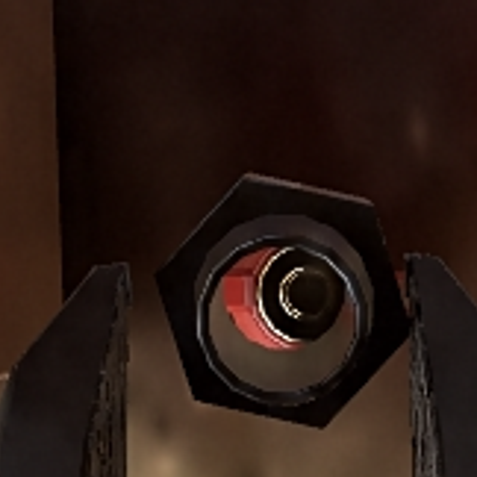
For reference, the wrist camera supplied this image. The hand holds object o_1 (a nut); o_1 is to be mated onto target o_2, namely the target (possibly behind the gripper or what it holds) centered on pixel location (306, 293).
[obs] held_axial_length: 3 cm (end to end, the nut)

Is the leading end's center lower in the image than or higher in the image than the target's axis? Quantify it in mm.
Higher, 1 mm
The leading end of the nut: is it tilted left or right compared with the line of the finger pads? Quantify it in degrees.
0 degrees
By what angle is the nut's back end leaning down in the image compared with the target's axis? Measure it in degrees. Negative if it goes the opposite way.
5
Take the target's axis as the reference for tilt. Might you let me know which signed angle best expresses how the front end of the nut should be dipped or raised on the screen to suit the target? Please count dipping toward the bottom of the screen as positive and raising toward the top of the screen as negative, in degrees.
+5°
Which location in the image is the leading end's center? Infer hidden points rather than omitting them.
(284, 287)
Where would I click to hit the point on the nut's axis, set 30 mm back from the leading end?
(282, 320)
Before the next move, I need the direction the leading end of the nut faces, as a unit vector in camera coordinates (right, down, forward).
[0.04, -0.03, 1.00]
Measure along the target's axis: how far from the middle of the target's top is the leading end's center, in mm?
Can't tell exactly from nearly end-on: about 0 to 16 mm. A side view would help.
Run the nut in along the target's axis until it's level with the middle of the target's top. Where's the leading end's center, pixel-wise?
(284, 287)
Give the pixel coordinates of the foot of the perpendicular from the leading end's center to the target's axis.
(306, 293)
